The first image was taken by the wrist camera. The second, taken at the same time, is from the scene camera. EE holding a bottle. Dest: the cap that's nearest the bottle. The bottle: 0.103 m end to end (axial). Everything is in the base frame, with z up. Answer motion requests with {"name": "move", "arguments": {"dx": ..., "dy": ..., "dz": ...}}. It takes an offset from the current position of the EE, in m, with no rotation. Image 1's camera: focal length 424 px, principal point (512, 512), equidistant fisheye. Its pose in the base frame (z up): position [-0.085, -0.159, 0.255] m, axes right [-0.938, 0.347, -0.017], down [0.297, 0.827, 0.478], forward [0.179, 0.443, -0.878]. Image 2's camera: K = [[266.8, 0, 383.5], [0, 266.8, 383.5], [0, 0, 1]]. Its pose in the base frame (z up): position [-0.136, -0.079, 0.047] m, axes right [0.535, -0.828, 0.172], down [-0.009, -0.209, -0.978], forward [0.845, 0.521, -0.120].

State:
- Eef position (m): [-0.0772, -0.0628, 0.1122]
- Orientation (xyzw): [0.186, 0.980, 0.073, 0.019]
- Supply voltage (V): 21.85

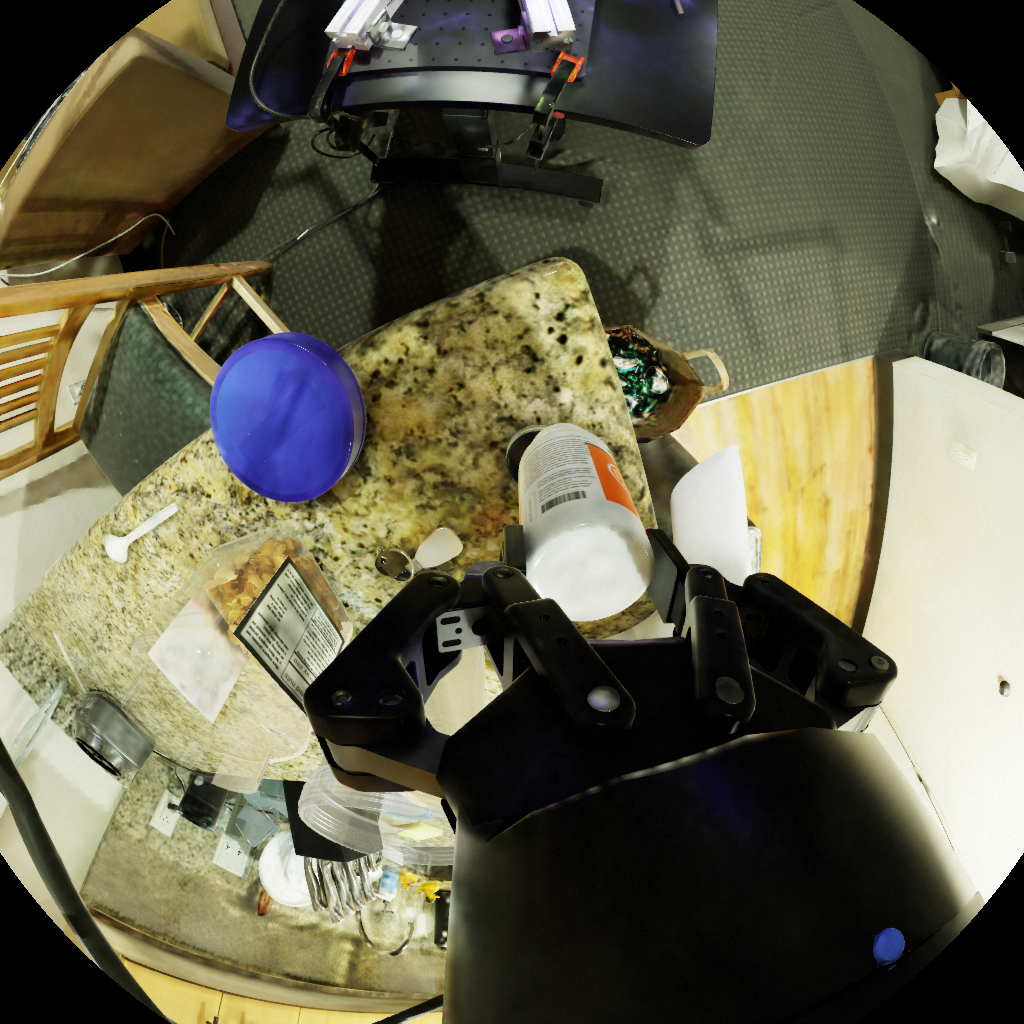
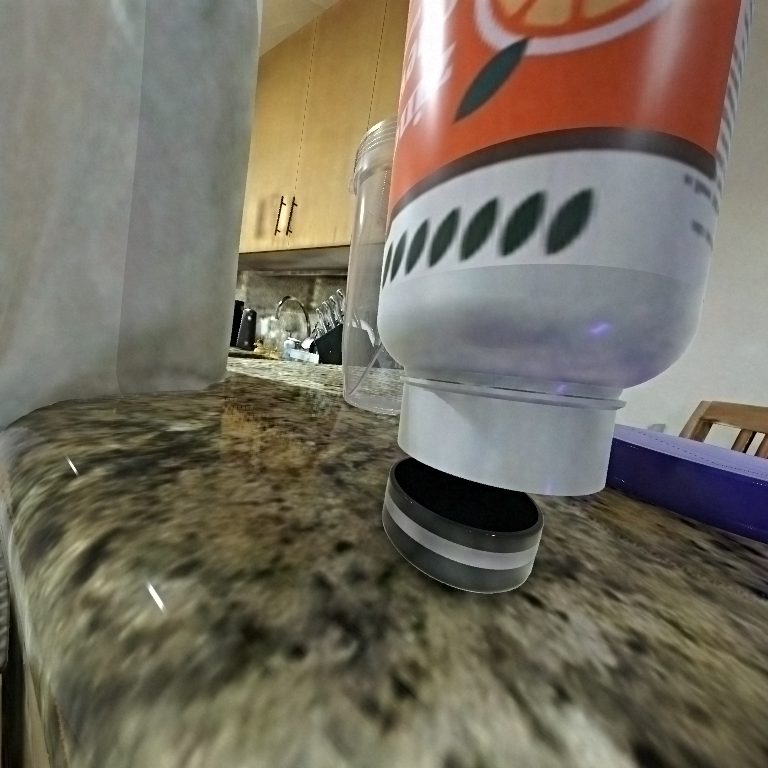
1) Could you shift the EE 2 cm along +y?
{"name": "move", "arguments": {"dx": 0.0000, "dy": 0.0200, "dz": 0.0000}}
